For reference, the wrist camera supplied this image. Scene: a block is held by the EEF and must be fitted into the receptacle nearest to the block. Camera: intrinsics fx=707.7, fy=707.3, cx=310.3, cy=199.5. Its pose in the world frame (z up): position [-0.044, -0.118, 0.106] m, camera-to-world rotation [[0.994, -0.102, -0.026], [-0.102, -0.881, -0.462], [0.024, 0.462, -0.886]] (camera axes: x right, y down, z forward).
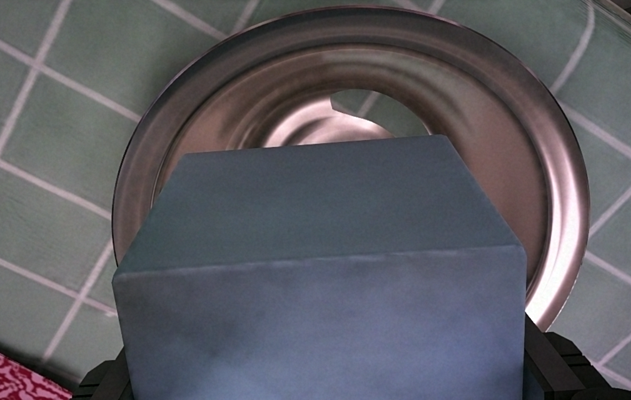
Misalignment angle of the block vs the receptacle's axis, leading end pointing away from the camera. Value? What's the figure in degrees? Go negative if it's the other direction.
7

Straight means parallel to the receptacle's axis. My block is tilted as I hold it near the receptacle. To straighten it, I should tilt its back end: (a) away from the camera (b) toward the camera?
a

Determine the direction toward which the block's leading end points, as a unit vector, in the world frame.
[0.00, -0.12, -0.99]

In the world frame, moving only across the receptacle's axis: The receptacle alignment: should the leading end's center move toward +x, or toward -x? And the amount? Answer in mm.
8.5 mm +x
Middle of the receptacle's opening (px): [352, 246]
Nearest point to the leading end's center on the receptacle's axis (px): [355, 268]

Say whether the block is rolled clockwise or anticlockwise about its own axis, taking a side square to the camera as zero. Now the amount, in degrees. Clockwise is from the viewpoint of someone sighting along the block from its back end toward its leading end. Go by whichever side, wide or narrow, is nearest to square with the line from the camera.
1° anticlockwise
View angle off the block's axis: 26°
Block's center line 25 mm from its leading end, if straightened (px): [328, 327]

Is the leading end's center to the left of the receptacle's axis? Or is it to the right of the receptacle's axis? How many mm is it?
8.5 mm left
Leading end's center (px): [323, 269]
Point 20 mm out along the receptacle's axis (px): [358, 287]

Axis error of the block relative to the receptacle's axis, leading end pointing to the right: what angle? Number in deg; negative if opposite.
0
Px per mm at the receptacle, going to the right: 3.5
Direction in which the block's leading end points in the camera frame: [-0.01, -0.35, 0.94]
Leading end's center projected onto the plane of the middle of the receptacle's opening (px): [322, 247]

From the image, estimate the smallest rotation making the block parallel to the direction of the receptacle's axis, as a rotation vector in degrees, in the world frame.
[7, 0, 0]

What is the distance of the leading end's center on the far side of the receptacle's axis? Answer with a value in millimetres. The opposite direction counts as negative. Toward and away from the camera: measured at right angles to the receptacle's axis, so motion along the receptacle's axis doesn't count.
-1.0

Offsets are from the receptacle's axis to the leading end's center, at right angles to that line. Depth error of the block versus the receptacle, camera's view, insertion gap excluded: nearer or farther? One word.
nearer
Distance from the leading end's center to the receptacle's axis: 8.6 mm
